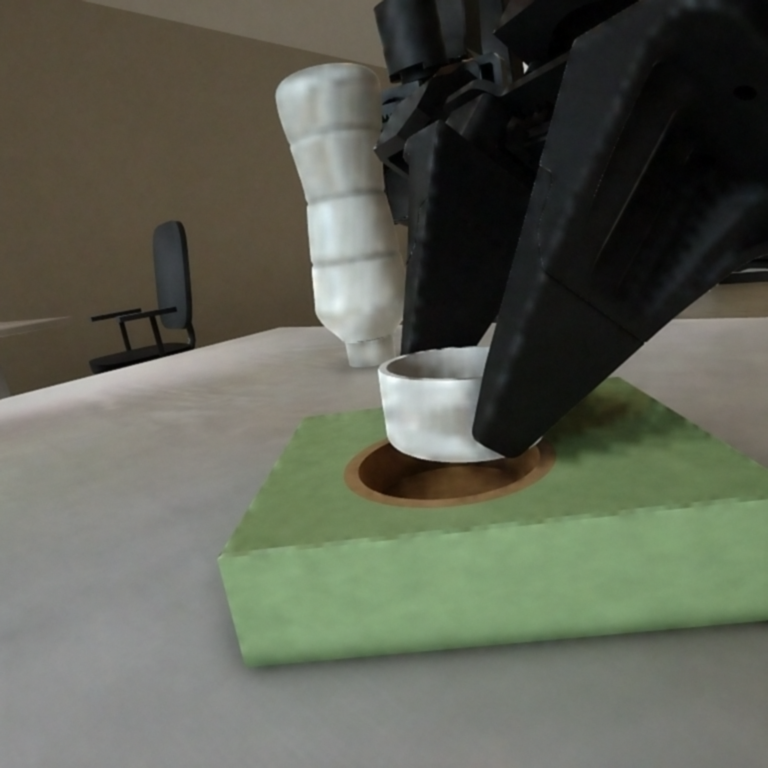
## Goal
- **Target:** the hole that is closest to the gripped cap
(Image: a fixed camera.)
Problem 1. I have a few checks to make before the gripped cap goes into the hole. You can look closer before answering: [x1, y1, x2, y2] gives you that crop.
[210, 230, 610, 630]
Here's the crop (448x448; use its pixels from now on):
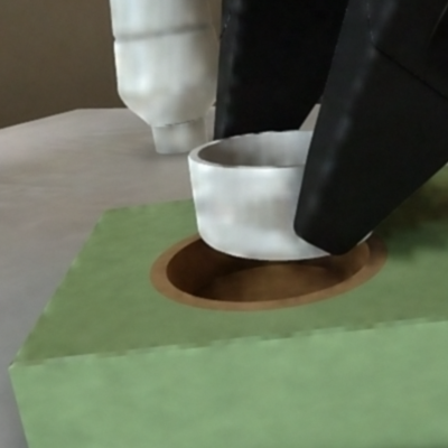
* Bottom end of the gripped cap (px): (285, 231)
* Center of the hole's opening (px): (265, 256)
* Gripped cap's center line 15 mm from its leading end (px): (281, 166)
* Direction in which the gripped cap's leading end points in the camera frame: [0.09, 0.97, 0.24]
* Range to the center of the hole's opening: 12.4 cm
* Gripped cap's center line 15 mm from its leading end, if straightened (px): (277, 167)
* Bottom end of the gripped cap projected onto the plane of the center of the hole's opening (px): (286, 236)
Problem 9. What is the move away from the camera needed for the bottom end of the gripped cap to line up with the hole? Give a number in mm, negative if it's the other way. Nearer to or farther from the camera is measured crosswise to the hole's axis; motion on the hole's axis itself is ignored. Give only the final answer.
-10
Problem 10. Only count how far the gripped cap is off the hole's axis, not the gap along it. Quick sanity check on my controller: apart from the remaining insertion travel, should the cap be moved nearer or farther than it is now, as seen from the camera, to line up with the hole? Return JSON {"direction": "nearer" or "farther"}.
{"direction": "nearer"}
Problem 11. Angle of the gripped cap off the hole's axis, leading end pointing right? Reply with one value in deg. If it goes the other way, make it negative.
-3.4
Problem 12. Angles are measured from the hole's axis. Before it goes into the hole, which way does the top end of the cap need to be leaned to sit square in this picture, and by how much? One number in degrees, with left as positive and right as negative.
3.4°
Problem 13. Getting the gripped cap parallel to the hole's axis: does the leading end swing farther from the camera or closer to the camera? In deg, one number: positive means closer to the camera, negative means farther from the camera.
-0.8
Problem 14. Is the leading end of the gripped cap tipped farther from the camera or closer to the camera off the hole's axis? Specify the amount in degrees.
Closer, 0.8°
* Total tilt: 3.5°
